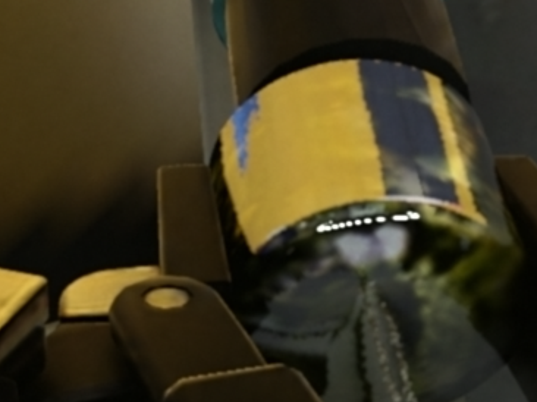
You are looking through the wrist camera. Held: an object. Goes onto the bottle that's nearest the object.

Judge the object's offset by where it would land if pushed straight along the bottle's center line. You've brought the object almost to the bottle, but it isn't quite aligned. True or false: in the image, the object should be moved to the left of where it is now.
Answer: False

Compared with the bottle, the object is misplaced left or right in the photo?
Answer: Left

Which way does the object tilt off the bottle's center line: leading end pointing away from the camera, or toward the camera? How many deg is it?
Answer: away, 7°

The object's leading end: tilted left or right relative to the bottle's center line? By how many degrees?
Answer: 0°
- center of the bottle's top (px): (354, 126)
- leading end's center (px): (346, 171)
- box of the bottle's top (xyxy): [237, 38, 471, 203]
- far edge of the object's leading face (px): (365, 266)
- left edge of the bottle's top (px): (239, 149)

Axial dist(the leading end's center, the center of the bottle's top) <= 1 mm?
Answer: no
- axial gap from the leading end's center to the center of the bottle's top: 8 mm
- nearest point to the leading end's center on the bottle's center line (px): (362, 167)
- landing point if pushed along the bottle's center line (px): (338, 131)
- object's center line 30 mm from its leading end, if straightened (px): (380, 348)
